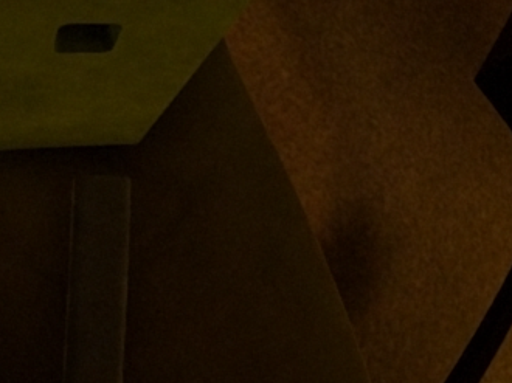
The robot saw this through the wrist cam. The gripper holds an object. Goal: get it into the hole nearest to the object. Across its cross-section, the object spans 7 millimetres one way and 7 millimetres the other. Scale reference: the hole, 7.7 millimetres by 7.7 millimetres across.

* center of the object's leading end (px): [100, 181]
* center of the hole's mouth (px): [86, 38]
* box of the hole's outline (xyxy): [51, 23, 124, 53]
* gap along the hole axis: 15.9 mm
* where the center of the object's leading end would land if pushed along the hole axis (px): [87, 69]
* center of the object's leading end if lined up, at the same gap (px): [101, 163]
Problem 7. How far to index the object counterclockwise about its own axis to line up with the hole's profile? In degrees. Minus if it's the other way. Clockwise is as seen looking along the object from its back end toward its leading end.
-5
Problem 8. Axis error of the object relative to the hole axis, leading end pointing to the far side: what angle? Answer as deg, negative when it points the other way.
0
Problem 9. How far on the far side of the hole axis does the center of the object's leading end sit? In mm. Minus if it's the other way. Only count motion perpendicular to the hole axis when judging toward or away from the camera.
+9.0
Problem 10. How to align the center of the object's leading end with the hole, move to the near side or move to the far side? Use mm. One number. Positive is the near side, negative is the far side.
+9.0
